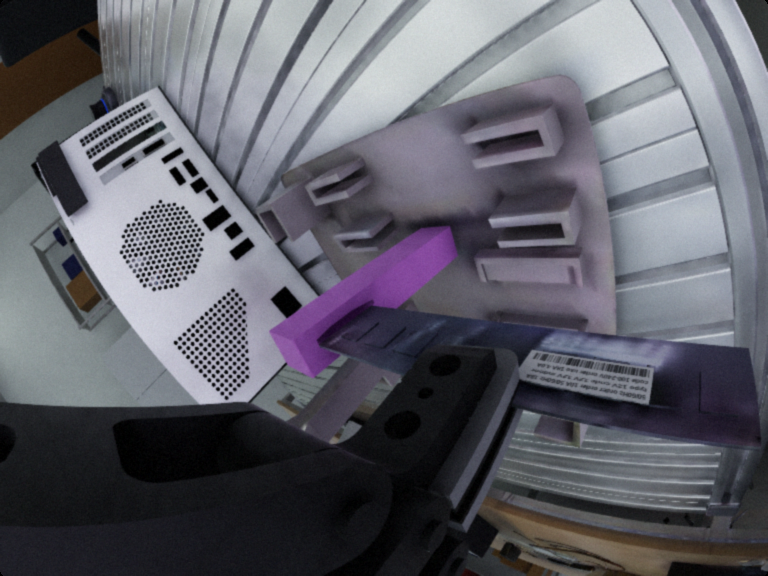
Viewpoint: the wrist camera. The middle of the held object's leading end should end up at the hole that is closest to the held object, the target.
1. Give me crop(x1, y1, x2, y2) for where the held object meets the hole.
crop(190, 166, 600, 576)
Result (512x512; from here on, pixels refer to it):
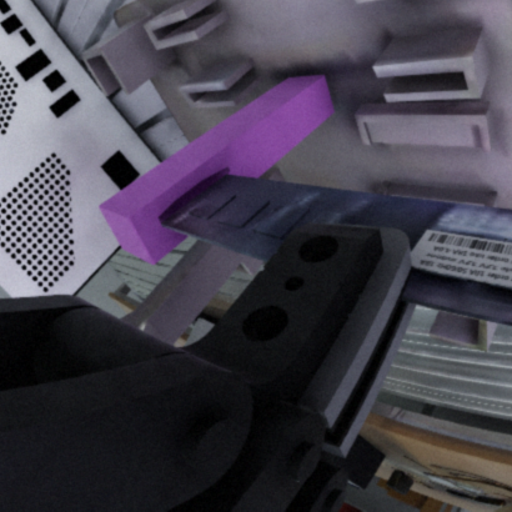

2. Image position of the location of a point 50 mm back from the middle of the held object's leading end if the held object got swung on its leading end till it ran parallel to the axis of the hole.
x=327, y=227

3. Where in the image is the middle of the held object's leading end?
x=195, y=198

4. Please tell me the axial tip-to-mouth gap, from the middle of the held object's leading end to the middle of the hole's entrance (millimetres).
0.2 mm

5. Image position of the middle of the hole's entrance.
x=196, y=193

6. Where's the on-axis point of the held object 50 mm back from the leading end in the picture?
x=326, y=228

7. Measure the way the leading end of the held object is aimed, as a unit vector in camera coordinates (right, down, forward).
[-0.69, -0.06, 0.72]

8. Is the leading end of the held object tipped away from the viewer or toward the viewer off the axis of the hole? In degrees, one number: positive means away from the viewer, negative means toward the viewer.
+0.3

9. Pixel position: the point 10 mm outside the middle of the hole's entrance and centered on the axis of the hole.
x=216, y=197
